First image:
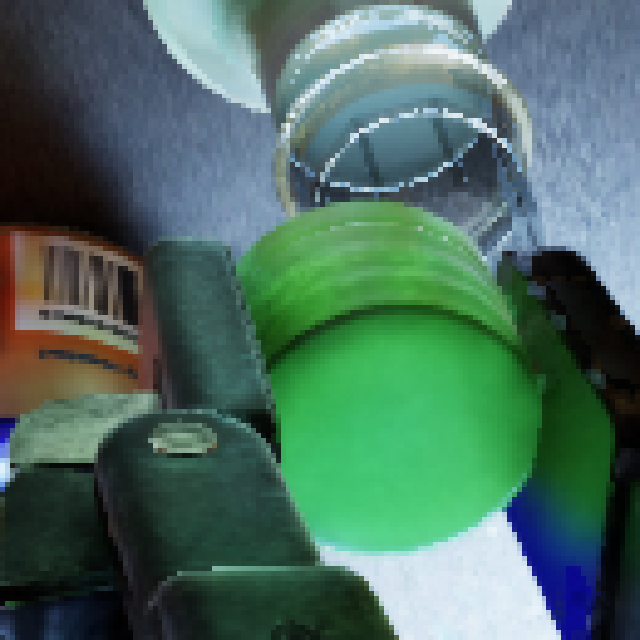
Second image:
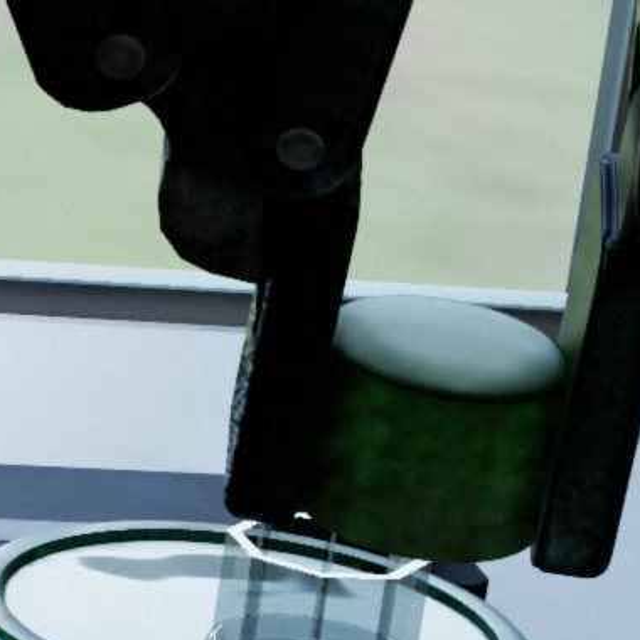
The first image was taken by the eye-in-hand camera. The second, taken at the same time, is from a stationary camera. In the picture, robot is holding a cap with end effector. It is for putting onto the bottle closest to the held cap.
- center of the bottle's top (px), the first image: [440, 270]
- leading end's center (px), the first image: [355, 324]
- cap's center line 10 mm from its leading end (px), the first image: [374, 386]
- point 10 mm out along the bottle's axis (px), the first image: [463, 340]
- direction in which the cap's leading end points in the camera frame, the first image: [0.00, -0.45, 0.89]
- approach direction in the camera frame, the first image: [-0.02, -0.56, 0.83]
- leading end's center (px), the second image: [416, 506]
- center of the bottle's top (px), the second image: [329, 545]
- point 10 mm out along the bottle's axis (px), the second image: [344, 450]
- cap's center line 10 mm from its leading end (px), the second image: [434, 415]
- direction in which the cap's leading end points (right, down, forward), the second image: [-0.15, 0.88, 0.45]
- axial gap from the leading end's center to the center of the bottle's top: 4.5 mm
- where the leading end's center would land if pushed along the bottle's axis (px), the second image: [409, 547]
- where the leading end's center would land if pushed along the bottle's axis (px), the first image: [347, 293]

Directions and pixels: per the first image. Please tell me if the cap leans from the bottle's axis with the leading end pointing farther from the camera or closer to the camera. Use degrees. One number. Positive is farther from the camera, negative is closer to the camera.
7

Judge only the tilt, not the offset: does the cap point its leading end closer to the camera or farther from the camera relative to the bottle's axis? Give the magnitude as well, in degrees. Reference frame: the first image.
7 degrees farther
